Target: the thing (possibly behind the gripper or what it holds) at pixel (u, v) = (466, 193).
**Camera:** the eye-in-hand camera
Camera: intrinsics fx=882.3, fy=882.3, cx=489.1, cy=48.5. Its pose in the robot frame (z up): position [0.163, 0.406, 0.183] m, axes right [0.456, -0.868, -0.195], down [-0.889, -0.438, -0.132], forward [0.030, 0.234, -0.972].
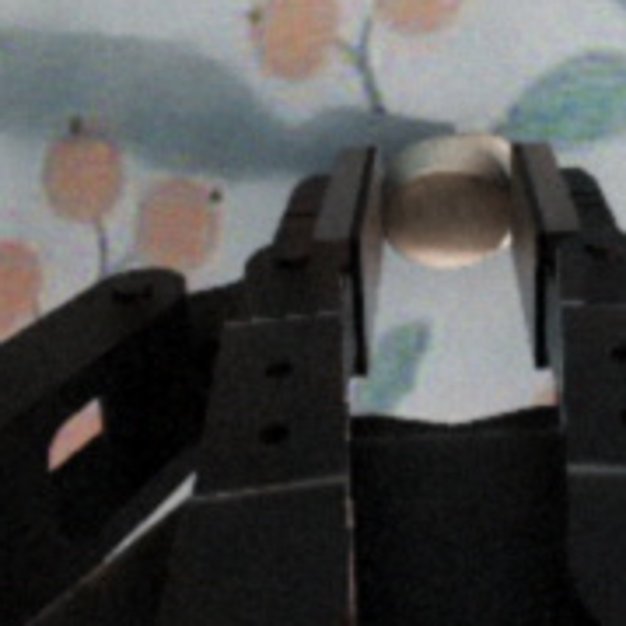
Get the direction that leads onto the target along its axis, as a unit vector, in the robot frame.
[0.00, 0.00, -1.00]

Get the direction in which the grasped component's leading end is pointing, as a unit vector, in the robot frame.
[0.46, 0.48, -0.75]

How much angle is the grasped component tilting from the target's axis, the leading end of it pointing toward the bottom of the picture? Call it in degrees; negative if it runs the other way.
-39

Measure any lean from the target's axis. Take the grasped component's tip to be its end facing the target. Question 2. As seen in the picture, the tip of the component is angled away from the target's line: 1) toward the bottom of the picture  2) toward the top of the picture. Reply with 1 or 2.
2

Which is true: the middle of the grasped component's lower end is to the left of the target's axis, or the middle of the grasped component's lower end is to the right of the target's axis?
left

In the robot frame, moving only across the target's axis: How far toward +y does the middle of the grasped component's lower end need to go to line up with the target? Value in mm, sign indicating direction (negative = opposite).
-2.3

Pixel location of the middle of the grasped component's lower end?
(445, 185)

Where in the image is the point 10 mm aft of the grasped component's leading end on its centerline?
(446, 222)

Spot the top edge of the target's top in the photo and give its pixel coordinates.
(466, 133)

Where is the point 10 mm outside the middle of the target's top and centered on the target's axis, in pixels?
(454, 195)

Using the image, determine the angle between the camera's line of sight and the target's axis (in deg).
13°

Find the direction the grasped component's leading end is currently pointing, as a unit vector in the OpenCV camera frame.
[-0.06, -0.52, 0.85]

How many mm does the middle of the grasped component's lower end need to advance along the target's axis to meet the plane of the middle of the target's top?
Hard to tell from nearly end-on: roughly 0 to 17 mm. A side view would help.

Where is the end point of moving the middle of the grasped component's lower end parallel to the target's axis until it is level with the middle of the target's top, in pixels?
(458, 184)
